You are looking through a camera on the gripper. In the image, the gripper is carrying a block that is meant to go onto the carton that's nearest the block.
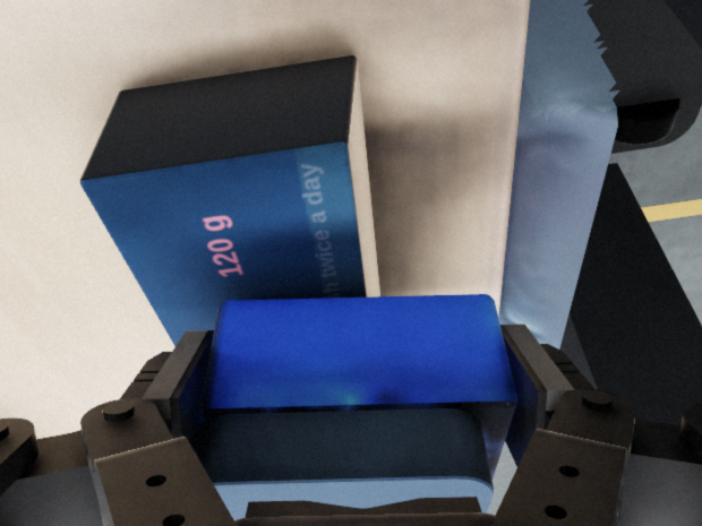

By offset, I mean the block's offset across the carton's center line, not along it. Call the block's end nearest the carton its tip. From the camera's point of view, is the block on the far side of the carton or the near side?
The near side

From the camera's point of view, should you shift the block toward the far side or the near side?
The far side

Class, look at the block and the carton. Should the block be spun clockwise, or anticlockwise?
anticlockwise

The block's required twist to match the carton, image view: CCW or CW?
CCW

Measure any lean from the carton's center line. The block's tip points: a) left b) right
b

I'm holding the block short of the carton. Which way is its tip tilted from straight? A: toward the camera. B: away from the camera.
B

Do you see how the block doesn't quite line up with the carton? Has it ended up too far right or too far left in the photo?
It's ended up too far right.
